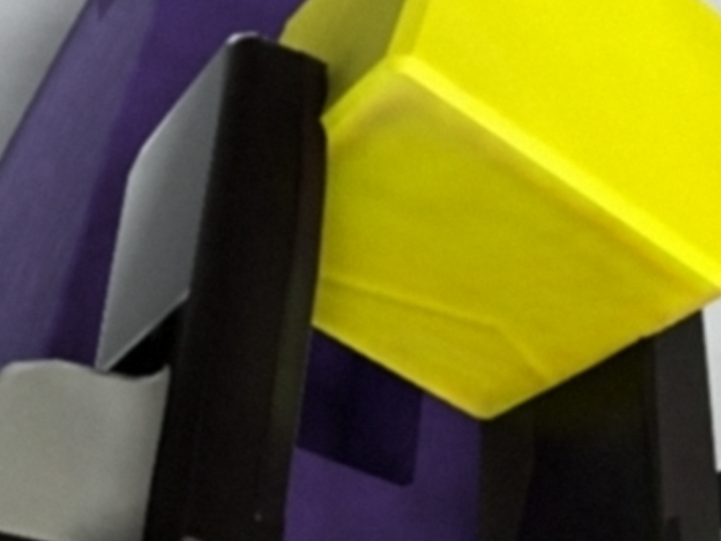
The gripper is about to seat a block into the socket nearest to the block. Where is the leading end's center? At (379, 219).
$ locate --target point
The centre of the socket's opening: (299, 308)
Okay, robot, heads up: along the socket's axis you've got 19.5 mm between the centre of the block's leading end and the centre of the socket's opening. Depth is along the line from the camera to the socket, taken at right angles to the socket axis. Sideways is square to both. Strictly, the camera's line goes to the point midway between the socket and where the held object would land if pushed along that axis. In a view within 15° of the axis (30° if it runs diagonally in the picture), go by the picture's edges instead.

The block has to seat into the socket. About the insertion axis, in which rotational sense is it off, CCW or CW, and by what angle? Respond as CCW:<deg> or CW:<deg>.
CW:7
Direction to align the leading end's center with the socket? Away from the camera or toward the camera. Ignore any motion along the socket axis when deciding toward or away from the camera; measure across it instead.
away
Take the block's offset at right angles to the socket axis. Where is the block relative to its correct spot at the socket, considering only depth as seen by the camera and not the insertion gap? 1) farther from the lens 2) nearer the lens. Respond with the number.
2
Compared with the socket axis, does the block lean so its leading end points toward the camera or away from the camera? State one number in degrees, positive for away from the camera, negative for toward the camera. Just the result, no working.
0
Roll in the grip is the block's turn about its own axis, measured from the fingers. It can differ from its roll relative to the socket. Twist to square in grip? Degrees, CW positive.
-12°
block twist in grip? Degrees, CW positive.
+12°
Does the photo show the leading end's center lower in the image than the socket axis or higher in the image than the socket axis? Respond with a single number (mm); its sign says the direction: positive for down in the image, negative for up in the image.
-2
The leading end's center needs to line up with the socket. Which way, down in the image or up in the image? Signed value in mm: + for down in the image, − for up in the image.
2
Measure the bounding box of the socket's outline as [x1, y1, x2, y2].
[125, 128, 439, 490]
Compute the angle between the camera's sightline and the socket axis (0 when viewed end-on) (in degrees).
39 deg
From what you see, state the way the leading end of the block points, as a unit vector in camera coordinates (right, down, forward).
[-0.60, 0.45, 0.66]
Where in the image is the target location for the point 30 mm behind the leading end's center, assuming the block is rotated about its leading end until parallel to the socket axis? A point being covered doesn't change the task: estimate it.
(610, 44)
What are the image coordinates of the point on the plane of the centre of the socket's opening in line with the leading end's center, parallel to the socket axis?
(271, 301)
